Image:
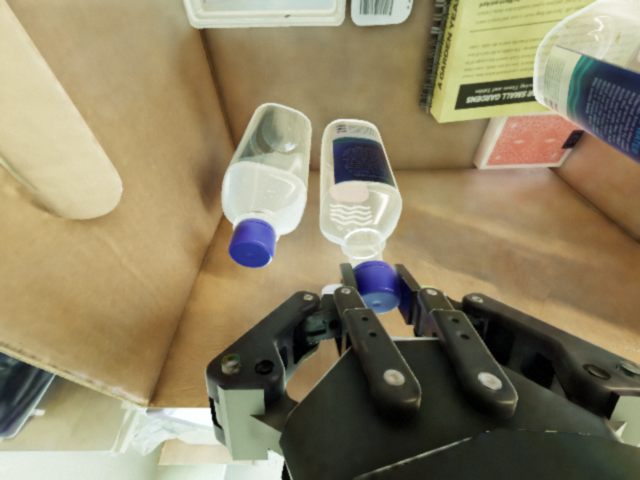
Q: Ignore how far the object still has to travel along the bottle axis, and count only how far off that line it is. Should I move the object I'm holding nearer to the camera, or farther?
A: I should move it farther.
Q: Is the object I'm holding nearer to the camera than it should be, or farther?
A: It's nearer than it should be.
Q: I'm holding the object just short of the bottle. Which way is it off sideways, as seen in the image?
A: Right.
